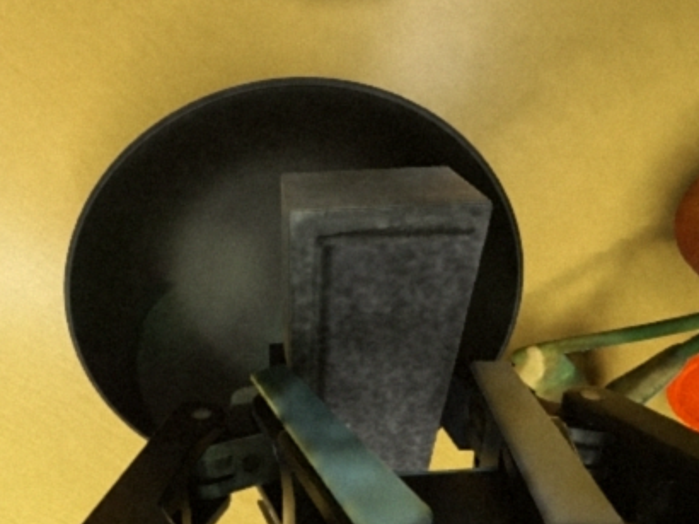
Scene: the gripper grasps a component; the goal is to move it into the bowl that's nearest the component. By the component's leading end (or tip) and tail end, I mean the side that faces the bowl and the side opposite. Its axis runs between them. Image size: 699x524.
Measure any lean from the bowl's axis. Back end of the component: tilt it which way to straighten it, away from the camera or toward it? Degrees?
Toward the camera, 4°

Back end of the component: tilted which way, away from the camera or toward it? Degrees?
Away from the camera, 4°

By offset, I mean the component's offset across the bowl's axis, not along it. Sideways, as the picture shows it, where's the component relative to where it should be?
Too far right

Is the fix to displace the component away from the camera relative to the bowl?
No
